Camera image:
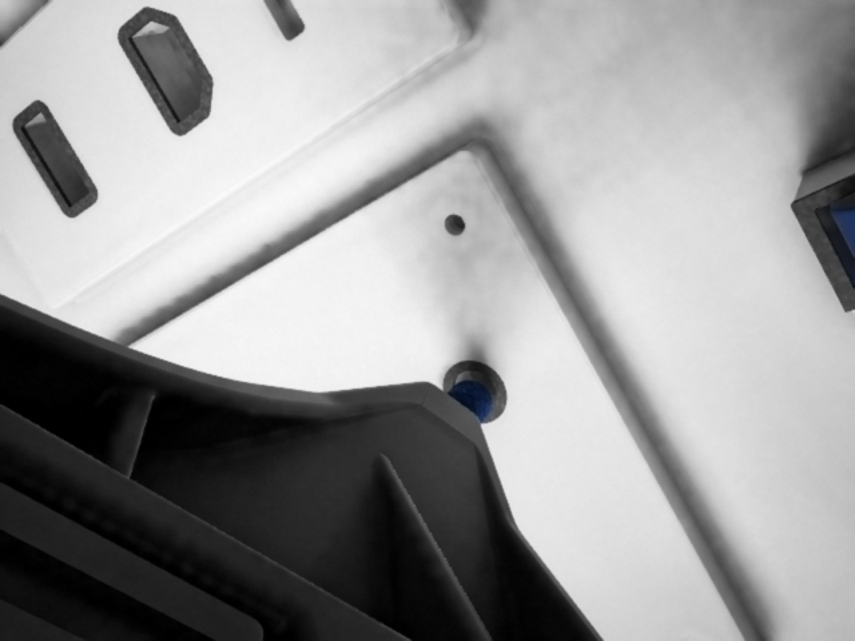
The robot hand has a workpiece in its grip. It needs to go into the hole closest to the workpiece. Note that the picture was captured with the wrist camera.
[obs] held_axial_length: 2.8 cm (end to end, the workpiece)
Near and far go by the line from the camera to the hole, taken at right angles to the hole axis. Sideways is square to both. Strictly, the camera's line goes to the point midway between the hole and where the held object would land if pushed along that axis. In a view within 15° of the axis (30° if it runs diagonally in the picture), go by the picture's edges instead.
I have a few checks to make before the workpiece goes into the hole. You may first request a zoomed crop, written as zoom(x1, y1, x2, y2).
zoom(410, 320, 550, 460)
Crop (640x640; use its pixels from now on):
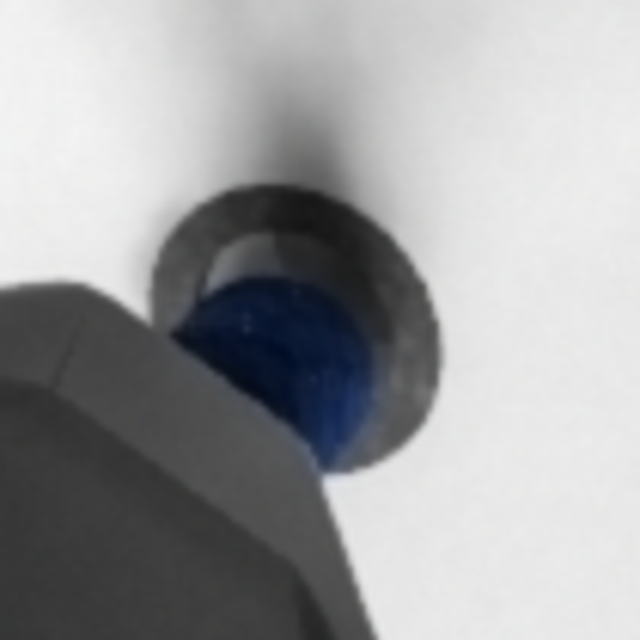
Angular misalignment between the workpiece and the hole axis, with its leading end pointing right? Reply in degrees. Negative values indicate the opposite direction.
-1
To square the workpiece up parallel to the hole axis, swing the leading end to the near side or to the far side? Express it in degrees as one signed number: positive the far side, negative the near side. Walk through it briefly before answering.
If it were straight, the workpiece would be seen about 33° from end-on
It's seen about 25° from end-on
Its tail end leans 33 - 25 = 8° to the near side, so its leading end points to the far side
Answer: -8
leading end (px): [276, 369]
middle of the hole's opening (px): [293, 332]
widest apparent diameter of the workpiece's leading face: 206 px
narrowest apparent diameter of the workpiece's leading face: 185 px
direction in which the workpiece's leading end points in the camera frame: [0.32, -0.25, 0.92]
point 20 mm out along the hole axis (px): [97, 550]
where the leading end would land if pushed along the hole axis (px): [304, 338]
